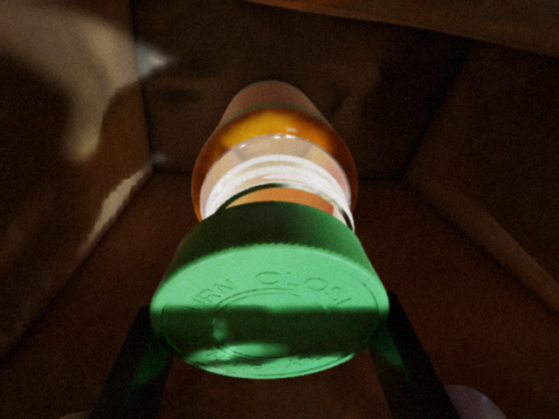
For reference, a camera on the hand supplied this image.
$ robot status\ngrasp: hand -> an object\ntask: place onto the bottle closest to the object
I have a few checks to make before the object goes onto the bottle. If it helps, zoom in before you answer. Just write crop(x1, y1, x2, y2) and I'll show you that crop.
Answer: crop(80, 90, 390, 400)
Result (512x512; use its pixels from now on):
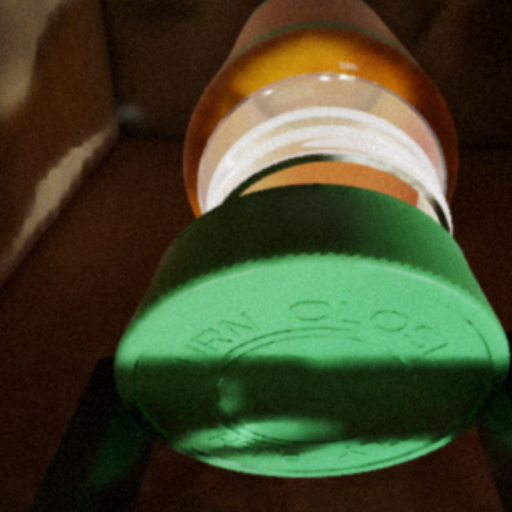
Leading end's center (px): (315, 313)
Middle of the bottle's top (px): (330, 265)
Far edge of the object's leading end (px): (320, 395)
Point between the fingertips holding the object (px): (315, 342)
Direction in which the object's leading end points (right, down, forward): [-0.04, -0.57, 0.82]
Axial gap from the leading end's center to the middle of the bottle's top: 1.19 cm
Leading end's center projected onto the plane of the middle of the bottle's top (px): (314, 274)

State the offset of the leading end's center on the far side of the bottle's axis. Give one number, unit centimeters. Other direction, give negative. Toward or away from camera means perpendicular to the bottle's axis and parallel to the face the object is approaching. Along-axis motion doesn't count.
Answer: 0.26

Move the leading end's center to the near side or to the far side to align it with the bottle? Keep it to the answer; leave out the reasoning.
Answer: Near side

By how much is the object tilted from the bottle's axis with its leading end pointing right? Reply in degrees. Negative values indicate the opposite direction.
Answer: 1

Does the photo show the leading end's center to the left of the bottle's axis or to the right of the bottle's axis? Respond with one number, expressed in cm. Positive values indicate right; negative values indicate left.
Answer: -0.41

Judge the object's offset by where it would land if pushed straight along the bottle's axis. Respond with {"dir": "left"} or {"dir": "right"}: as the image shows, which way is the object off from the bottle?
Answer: {"dir": "left"}

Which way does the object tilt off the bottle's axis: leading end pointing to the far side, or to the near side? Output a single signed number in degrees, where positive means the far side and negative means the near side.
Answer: 0

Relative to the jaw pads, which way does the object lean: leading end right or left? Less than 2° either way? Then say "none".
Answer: none
